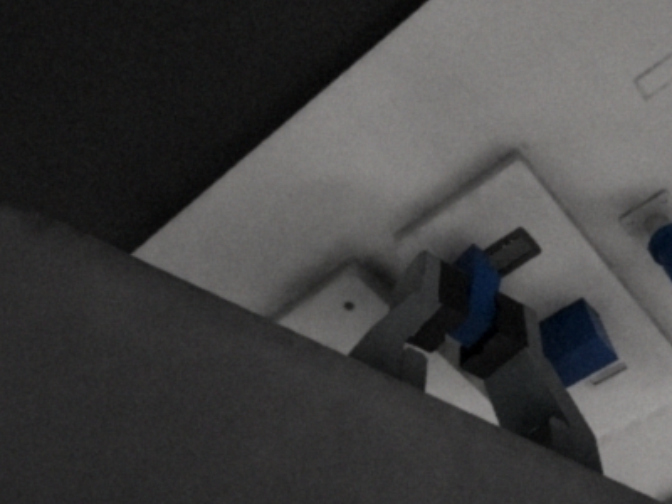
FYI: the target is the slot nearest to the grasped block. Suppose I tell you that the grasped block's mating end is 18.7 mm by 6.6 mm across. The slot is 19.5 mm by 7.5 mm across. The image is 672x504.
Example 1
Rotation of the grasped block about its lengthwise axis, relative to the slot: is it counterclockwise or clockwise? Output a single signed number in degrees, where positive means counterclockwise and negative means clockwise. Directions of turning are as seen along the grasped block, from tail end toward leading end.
10

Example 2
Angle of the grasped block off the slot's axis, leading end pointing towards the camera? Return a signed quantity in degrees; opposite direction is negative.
0

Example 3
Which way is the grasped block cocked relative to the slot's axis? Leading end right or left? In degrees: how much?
left, 1 degree
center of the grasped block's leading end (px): [460, 267]
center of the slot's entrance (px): [501, 259]
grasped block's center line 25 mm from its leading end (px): [467, 325]
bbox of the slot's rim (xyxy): [469, 234, 532, 282]
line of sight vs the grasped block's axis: 36 degrees
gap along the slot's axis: 3.1 mm
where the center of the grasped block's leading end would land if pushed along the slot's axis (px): [460, 262]
